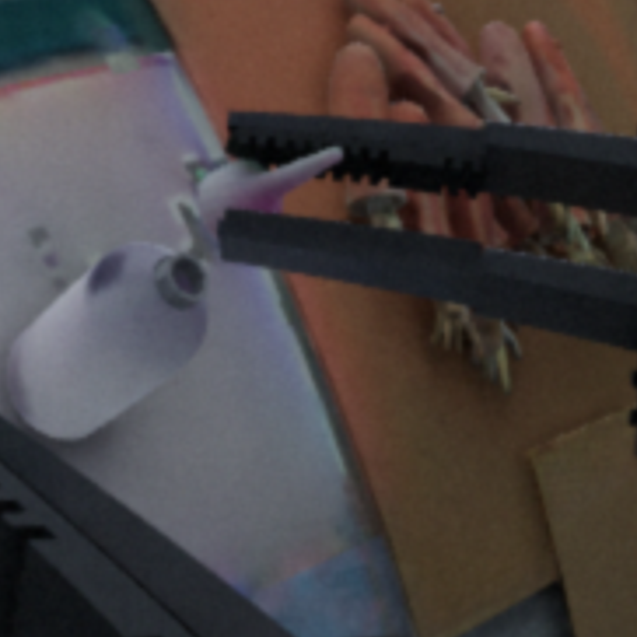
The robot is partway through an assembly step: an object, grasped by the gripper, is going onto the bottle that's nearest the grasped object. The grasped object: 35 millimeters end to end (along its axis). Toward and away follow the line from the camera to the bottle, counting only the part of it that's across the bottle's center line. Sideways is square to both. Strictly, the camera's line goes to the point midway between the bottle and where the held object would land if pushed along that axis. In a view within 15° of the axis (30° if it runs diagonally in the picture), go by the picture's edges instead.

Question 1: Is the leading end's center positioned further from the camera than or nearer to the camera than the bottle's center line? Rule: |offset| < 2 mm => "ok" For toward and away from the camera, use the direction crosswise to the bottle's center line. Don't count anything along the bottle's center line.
nearer
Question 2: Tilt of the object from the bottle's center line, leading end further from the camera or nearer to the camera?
nearer
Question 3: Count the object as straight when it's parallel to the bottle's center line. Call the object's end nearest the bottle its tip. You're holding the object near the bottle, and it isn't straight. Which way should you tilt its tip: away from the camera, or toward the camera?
away
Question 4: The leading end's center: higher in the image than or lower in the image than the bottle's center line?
higher
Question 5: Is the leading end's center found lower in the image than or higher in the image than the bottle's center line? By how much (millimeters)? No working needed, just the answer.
higher, 6.9 mm
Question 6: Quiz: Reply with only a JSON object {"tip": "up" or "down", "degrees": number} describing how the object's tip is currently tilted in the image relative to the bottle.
{"tip": "up", "degrees": 8}
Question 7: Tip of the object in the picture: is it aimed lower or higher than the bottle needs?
higher
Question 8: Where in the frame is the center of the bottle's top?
(188, 276)
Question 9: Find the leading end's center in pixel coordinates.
(222, 211)
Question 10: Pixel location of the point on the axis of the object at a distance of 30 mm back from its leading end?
(321, 162)
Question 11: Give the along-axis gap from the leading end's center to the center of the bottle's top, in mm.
28.2 mm
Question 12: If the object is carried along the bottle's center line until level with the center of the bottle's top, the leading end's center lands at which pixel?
(160, 259)
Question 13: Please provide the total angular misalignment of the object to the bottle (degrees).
12°
